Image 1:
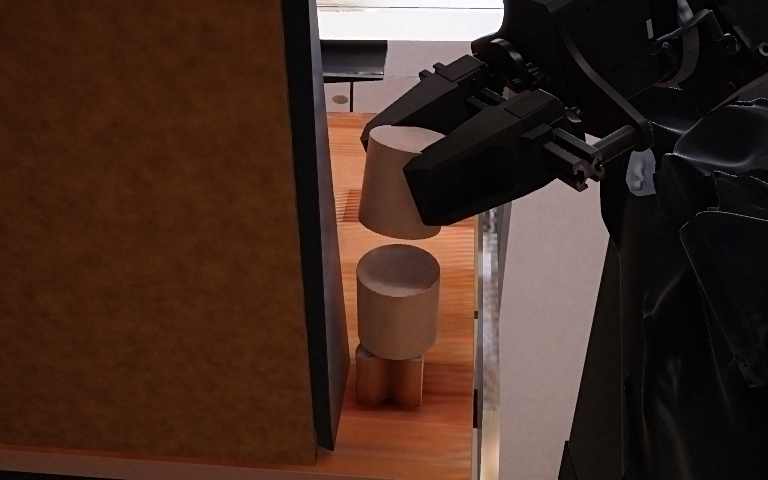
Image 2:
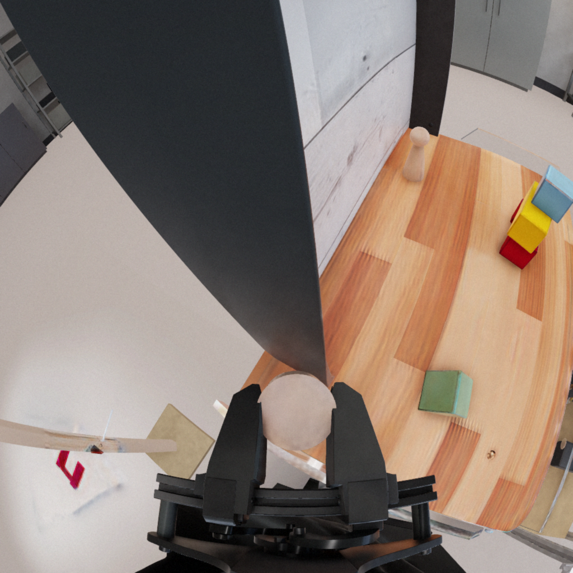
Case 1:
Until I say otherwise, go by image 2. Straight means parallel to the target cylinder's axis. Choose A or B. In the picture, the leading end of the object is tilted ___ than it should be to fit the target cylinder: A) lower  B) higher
B
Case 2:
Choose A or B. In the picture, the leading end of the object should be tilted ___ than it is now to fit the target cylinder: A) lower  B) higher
A
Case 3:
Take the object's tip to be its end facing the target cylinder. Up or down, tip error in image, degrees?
Up 13°
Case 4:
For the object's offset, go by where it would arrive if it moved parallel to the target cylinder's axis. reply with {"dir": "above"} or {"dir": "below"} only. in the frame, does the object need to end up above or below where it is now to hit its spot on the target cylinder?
{"dir": "above"}
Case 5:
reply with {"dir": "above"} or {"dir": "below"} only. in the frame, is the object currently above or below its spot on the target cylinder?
{"dir": "below"}
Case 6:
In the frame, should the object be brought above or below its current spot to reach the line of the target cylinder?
Above
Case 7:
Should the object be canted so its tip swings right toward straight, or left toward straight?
Right
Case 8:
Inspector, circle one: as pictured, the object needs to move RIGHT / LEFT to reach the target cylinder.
Left
